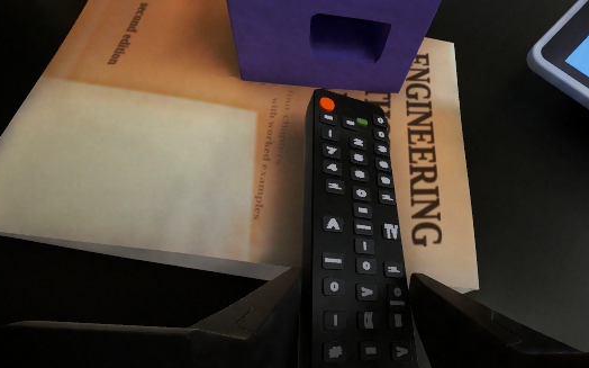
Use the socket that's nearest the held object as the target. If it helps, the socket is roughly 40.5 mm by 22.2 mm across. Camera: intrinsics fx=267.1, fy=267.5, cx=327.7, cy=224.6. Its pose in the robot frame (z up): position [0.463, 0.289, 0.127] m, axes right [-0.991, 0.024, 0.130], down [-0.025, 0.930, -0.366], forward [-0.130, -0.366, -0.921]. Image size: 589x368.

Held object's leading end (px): (343, 109)
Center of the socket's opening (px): (348, 40)
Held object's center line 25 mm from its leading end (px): (345, 149)
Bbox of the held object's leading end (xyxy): [308, 86, 381, 126]
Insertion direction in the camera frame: [-0.02, -0.93, 0.37]
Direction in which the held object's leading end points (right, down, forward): [-0.02, -0.94, 0.35]
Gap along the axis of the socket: 33.6 mm
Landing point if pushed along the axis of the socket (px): (340, 63)
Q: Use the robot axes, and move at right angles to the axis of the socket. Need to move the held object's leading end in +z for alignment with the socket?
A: Yes
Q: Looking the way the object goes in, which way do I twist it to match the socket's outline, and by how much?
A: Counterclockwise, 13°
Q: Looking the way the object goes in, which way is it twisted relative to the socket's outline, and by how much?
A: Clockwise, 13°
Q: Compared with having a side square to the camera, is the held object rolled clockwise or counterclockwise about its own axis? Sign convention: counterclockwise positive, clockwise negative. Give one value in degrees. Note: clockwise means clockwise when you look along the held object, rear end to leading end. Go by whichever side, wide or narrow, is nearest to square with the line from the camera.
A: -26
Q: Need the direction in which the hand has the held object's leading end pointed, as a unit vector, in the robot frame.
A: [-0.01, -1.00, 0.02]
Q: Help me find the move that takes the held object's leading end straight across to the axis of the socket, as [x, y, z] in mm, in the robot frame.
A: [-1.5, 0.0, 13.4]
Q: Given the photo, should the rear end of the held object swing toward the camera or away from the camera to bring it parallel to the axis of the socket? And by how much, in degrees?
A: 1 degree toward
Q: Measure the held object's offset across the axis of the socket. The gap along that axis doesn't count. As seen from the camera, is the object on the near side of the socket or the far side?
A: far
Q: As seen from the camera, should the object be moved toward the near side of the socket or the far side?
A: near
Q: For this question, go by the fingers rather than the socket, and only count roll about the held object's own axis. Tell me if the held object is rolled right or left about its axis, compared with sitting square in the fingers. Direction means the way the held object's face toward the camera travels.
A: Right
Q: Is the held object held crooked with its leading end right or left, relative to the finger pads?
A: Left
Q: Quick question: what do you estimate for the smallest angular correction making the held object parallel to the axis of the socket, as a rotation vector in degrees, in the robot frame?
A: [1, 0, 0]
